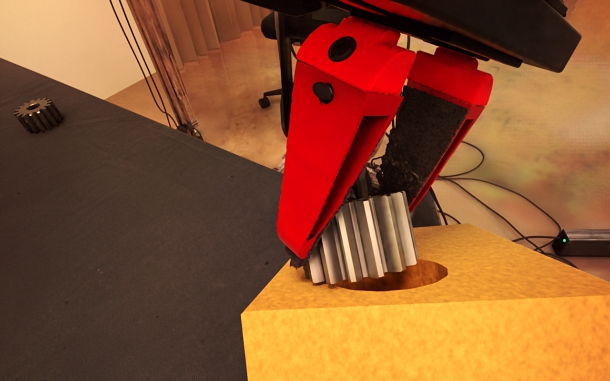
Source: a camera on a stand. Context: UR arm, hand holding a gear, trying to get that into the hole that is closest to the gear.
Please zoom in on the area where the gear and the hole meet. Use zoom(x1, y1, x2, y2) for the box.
zoom(230, 91, 520, 381)
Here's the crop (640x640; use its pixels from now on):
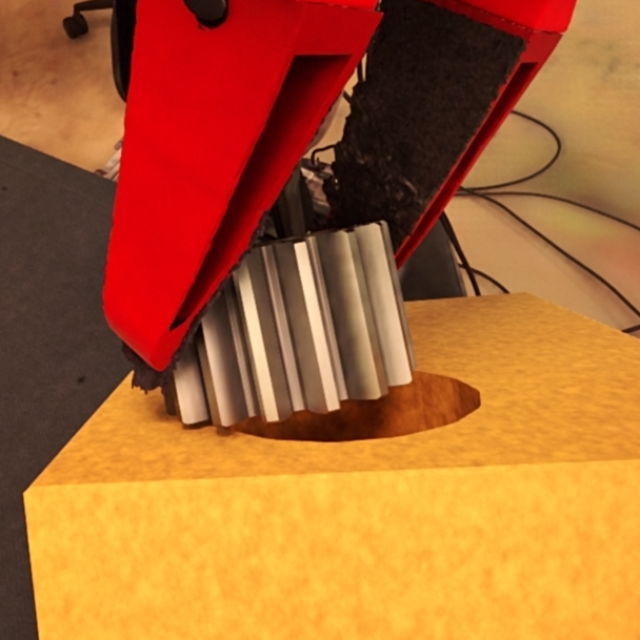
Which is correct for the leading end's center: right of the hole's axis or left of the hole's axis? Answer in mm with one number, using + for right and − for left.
-8.1
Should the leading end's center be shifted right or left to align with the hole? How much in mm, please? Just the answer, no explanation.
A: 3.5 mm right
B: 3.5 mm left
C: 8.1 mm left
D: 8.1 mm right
D
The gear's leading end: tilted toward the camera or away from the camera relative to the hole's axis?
Toward
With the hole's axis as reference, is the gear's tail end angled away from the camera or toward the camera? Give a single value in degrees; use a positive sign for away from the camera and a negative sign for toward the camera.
2
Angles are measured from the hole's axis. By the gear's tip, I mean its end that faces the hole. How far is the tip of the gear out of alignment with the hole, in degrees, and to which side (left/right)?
6 degrees, right
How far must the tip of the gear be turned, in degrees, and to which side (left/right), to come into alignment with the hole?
6 degrees, left
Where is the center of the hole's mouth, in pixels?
(339, 399)
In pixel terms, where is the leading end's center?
(289, 389)
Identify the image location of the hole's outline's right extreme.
(478, 390)
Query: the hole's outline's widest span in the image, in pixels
273 px
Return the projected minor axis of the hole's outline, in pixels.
73 px
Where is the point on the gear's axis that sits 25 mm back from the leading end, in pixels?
(260, 245)
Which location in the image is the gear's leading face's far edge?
(291, 366)
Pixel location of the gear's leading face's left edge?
(169, 409)
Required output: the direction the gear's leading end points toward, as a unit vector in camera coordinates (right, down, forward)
[0.20, 0.98, -0.04]
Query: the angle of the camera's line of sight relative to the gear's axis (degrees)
78°
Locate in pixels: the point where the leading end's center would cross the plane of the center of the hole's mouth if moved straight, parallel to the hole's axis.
(291, 403)
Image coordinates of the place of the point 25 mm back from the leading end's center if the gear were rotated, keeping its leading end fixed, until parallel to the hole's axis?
(274, 244)
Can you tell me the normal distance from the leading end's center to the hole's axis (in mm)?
8.2 mm
